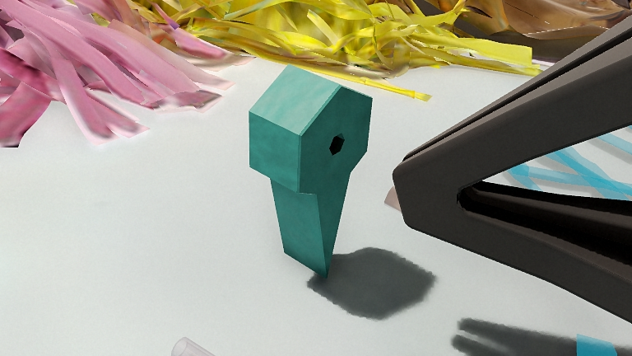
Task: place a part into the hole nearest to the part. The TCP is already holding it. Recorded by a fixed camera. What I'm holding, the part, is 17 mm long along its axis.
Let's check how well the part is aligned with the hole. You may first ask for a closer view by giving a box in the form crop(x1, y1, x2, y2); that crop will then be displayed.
crop(300, 120, 410, 230)
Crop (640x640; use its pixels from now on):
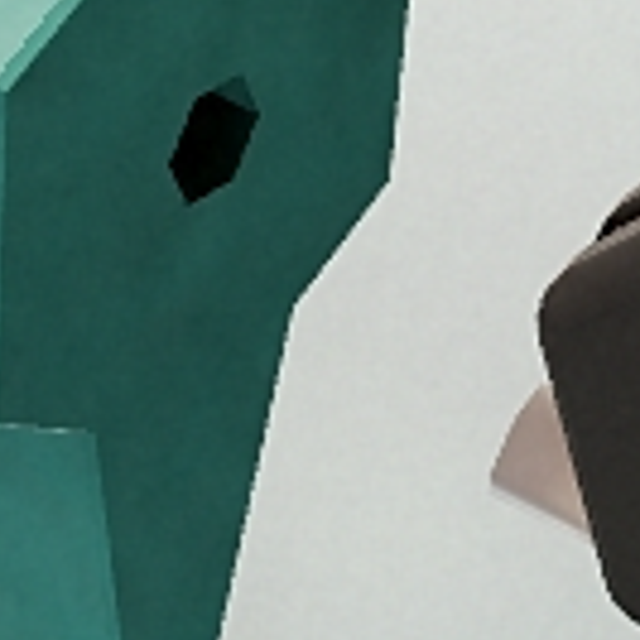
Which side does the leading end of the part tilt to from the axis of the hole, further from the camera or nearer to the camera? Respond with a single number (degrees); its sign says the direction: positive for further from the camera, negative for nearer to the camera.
-17.0
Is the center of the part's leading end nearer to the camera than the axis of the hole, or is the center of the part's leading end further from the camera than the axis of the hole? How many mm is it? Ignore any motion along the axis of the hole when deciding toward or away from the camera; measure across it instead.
3.9 mm further
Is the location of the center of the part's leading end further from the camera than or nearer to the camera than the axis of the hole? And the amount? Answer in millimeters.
3.9 mm further
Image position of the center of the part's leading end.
(514, 438)
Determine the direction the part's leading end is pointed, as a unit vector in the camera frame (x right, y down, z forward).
[-0.86, -0.44, 0.25]
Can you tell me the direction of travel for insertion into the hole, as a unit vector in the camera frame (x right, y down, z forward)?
[-0.76, -0.39, 0.52]
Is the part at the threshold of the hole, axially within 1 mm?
no
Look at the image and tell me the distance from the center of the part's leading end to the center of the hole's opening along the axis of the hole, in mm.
16.3
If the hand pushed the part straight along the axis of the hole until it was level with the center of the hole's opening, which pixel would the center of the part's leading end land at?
(198, 281)
